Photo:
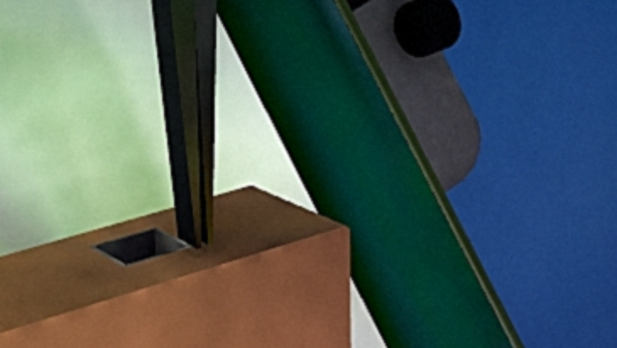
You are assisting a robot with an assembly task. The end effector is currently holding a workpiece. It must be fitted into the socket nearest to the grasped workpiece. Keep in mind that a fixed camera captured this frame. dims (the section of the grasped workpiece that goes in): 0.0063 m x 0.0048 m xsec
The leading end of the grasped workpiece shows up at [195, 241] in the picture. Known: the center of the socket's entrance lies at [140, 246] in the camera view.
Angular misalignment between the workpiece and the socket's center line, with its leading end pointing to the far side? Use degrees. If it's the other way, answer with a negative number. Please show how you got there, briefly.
Leading end at [195, 241]
30 mm back along its center line: [186, 41]
If it were straight, that would be at [184, 37]
The difference has a component of 3.7 px to the near side
At about 1.85 px/mm, that's 3.7 / 1.85 = 2.0 mm
Its rear end leans asin(2.0 / 30) = 4° that way, so its leading end points to the far side
Answer: +4
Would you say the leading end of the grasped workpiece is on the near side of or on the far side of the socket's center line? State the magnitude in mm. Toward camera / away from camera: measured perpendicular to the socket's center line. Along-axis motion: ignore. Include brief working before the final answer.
Leading end at [195, 241], socket at [140, 246]
Gap along the axis ≈ 1.7 mm
Pushed straight in, it lands at [195, 251]
Its miss has a component of 8.9 px to the near side
Scale that way ≈ 2.56 px/mm
Offset = 8.9 / 2.56 = 3.5 mm
Answer: 3.5 mm to the near side
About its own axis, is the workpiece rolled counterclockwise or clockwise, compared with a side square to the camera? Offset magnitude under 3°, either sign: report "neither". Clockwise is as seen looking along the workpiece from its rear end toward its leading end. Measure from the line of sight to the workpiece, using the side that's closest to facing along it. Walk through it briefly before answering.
Across its leading end, its midline runs from [186, 243] to [203, 238]
Square to the camera, that would run from [185, 241] to [205, 240]
So it's rolled about 34° counterclockwise
Answer: counterclockwise
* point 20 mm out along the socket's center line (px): [131, 116]
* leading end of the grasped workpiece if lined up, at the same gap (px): [139, 235]
